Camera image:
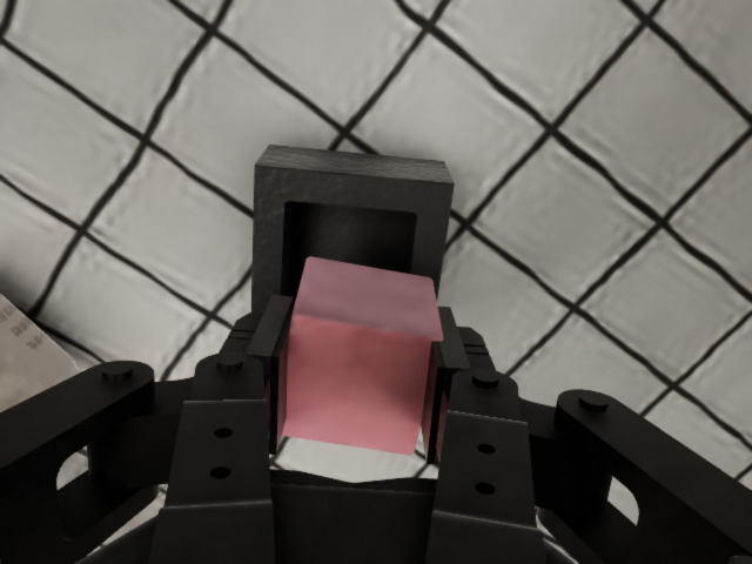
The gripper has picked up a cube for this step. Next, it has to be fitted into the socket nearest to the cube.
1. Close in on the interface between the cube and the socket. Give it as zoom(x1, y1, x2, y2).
zoom(200, 100, 560, 460)
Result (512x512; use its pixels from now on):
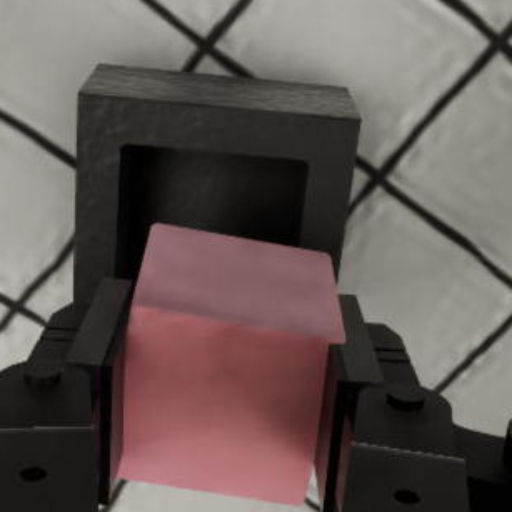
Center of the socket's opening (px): (208, 237)
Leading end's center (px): (226, 313)
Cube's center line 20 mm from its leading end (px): (223, 370)
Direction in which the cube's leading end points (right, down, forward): [0.00, -0.42, 0.91]
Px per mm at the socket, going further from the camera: 4.7
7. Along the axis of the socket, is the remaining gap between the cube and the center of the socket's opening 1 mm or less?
No
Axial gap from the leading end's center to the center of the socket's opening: 13.3 mm
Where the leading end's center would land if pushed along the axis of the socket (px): (227, 283)
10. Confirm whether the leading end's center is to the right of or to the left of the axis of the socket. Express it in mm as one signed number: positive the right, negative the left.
4.5
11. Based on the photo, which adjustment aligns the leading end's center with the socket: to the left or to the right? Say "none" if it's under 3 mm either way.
Left
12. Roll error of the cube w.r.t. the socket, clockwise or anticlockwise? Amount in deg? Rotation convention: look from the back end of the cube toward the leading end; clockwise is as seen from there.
5 deg clockwise
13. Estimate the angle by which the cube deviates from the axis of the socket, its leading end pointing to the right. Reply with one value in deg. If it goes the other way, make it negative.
0
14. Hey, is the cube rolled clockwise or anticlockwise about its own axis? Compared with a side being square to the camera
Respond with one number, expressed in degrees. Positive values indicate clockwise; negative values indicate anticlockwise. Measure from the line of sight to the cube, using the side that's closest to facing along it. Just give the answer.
8
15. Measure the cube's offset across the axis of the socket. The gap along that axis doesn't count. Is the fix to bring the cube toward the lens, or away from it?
Toward the lens, 9.5 mm.
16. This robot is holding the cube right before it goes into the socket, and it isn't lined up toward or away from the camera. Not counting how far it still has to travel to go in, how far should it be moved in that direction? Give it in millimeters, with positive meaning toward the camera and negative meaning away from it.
+9.5 mm
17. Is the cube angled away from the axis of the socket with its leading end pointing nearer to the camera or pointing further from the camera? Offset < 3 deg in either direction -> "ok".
ok
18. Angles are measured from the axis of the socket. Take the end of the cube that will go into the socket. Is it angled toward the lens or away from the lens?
Toward the lens
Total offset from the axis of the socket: 10.6 mm
